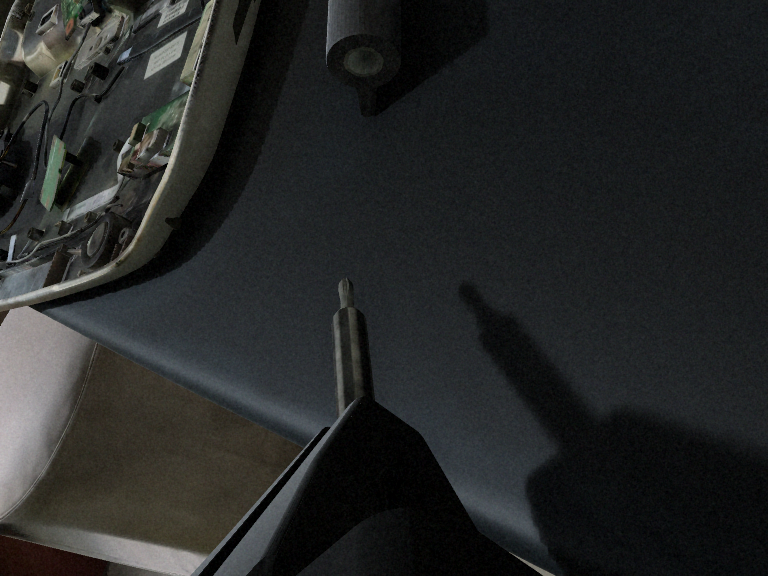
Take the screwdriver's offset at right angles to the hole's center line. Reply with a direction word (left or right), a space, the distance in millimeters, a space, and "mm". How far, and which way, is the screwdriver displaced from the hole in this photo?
left 3.1 mm
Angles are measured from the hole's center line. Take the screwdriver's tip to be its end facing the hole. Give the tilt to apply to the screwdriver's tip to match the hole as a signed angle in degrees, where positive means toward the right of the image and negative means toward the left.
+4°
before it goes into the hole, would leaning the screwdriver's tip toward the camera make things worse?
no
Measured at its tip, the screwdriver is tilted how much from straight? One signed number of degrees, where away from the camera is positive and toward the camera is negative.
+24°
